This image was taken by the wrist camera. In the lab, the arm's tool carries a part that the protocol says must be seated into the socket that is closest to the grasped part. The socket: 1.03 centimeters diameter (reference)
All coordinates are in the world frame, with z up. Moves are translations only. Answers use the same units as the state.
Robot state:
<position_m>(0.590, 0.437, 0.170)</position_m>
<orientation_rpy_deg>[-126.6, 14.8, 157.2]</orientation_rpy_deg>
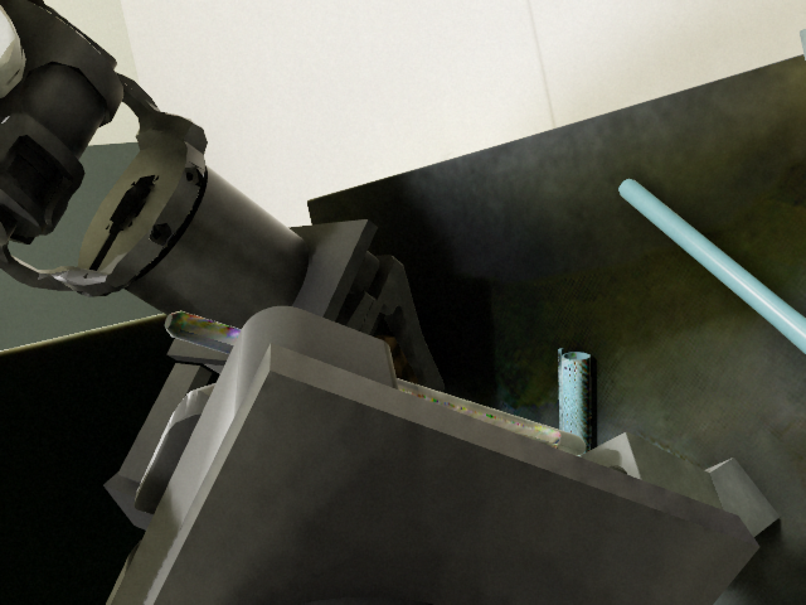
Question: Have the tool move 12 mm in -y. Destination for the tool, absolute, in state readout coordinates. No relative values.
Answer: (0.590, 0.425, 0.170)
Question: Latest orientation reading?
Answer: [-126.6, 14.8, 157.2]
